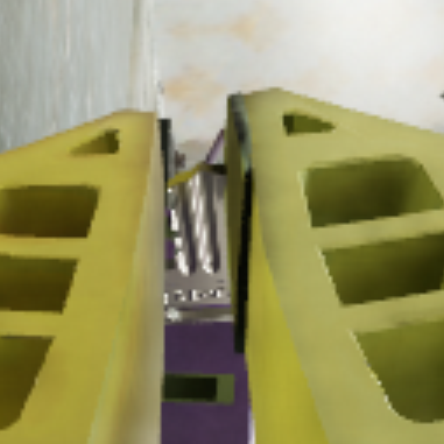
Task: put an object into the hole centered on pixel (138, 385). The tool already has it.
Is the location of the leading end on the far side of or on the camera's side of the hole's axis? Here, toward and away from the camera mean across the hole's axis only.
Camera's side

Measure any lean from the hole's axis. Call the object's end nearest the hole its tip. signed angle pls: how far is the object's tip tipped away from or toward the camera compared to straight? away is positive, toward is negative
+12.0°

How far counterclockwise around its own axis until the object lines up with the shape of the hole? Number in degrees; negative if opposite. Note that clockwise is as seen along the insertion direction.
-6.2
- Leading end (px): [214, 317]
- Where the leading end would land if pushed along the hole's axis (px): [220, 386]
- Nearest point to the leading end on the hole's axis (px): [121, 316]
